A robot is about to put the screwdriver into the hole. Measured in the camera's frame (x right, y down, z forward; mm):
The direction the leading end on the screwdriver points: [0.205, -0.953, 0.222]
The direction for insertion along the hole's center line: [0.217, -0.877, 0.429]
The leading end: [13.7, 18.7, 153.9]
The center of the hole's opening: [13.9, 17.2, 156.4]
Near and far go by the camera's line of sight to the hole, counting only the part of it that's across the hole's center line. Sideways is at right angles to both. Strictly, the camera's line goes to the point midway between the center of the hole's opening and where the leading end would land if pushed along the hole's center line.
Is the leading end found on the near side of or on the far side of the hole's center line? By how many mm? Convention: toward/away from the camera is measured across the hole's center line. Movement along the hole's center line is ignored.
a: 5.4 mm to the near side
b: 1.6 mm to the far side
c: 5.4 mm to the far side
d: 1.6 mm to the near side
d
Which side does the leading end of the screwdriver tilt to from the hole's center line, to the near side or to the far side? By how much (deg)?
near side, 13°
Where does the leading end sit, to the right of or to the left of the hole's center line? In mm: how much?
right, 0.3 mm
